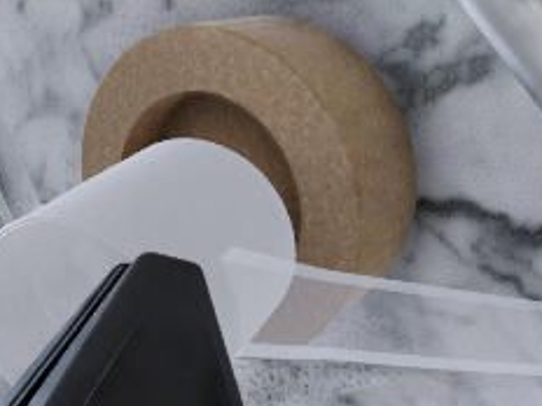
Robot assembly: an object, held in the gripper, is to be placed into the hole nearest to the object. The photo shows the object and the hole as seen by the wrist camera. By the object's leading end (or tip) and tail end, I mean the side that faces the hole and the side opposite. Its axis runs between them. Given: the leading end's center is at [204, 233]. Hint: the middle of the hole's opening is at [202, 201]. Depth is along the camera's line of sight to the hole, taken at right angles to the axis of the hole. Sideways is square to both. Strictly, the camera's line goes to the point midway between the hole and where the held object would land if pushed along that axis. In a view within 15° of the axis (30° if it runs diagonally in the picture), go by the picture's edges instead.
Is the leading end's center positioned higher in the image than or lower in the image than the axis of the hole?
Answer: lower
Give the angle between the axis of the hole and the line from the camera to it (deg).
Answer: 40.8°
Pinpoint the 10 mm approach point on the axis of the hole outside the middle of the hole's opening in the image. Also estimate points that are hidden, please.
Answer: [174, 213]
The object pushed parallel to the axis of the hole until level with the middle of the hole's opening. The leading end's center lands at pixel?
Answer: [218, 225]
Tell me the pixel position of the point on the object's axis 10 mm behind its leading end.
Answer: [181, 251]
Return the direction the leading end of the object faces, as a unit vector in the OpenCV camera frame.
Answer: [0.43, -0.35, 0.83]
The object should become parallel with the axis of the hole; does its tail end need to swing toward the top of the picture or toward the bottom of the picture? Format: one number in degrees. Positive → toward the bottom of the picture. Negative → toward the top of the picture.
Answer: -7.5
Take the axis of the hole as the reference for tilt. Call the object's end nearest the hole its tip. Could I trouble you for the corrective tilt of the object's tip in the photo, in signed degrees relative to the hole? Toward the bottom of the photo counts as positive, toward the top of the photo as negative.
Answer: +7.5°
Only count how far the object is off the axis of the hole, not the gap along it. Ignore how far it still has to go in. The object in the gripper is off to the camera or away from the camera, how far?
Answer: To the camera, 1.1 mm.
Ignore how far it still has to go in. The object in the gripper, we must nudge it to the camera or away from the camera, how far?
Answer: Away from the camera, 1.1 mm.
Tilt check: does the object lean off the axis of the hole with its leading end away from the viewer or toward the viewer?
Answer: away
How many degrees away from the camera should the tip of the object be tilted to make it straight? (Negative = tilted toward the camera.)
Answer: -5.9°
